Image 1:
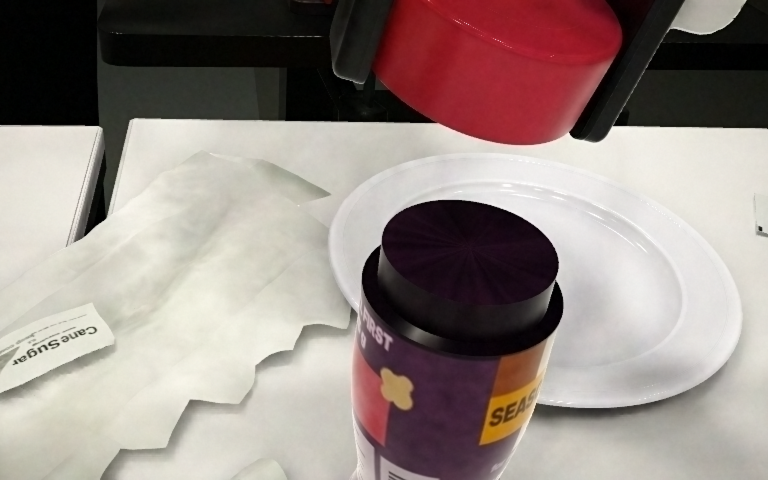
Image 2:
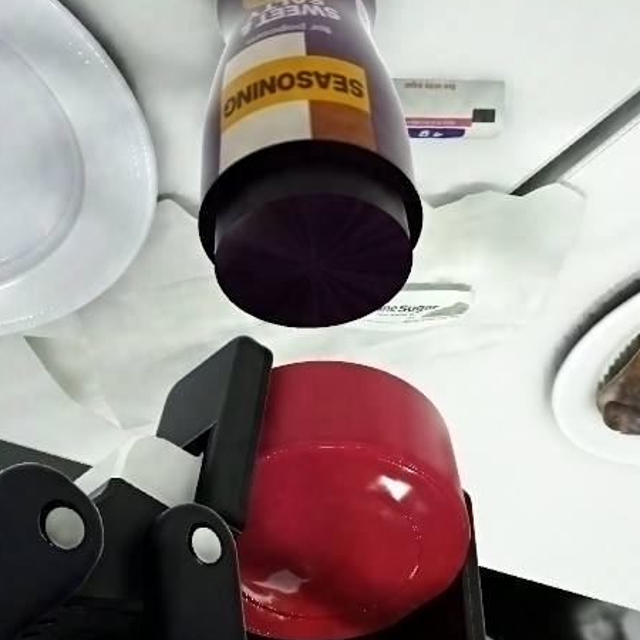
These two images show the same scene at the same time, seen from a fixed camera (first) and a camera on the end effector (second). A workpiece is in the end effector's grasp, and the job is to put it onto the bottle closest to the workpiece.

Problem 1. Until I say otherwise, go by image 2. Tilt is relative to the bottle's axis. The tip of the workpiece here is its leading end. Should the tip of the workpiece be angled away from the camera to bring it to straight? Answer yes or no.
no
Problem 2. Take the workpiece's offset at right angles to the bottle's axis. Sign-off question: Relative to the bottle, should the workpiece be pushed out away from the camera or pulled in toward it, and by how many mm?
In toward the camera, 9.2 mm
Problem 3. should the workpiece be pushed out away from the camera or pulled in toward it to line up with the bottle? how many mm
pulled in toward the camera, 9.2 mm
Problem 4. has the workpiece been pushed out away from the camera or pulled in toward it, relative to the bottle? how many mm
pushed out away from the camera, 9.2 mm
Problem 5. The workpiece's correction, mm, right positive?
1.6 mm
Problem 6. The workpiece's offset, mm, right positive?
-1.6 mm
